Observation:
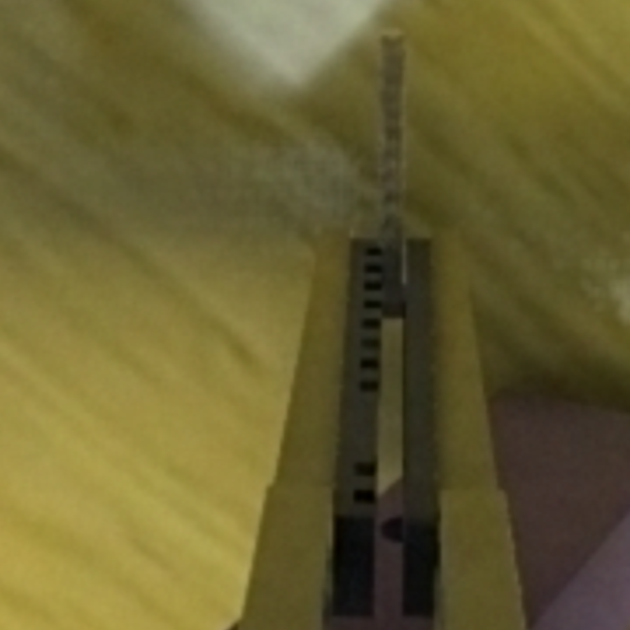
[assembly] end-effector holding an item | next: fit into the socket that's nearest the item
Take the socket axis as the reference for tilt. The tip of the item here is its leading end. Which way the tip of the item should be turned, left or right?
It should be turned to the right.
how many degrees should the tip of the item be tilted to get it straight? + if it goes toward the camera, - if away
+7°
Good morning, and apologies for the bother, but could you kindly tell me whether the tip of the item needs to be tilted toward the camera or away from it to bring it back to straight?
Toward
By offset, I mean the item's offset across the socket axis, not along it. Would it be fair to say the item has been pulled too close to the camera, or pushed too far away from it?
pushed
